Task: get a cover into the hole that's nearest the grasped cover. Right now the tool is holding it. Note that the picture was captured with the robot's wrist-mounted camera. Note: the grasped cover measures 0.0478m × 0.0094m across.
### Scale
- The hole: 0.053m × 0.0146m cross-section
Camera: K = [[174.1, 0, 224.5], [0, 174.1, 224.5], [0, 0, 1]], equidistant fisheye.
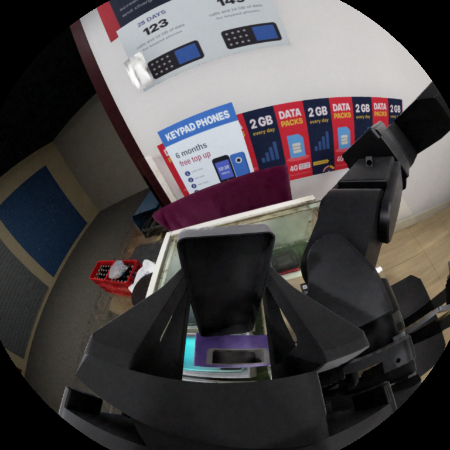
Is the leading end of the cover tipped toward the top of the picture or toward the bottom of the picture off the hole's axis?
Down
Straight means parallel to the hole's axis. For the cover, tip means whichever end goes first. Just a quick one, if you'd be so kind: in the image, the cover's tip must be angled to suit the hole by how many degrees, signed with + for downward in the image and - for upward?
-13°
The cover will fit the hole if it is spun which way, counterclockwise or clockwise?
clockwise
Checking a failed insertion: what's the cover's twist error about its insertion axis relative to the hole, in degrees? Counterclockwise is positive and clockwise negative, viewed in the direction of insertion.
6°
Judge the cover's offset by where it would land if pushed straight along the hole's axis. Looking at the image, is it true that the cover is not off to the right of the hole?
Yes
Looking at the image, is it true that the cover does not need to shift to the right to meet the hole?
No
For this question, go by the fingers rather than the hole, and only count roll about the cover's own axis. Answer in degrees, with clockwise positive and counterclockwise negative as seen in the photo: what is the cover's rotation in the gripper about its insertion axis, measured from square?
-6°
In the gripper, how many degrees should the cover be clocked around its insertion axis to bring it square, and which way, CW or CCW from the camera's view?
6° CW
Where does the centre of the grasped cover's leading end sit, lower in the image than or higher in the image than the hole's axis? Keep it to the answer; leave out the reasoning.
Higher
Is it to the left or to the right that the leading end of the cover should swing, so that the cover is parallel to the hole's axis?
Left
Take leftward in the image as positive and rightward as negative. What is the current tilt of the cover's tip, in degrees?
-10°
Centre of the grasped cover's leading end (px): [226, 330]
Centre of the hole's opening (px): [239, 356]
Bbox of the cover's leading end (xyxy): [202, 323, 250, 337]
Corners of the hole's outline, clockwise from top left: [212, 349], [263, 349], [264, 362], [212, 363]
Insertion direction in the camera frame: [-0.17, 0.71, 0.68]
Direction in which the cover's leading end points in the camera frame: [0.00, 0.85, 0.52]
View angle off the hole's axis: 14°
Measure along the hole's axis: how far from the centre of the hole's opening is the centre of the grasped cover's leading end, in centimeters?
Can't tell exactly when looking along the axis: roughly 0.3 to 2.3 cm. A side view would settle it.
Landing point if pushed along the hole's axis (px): [223, 334]
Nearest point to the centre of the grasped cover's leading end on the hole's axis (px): [244, 355]
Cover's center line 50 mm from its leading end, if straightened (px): [239, 317]
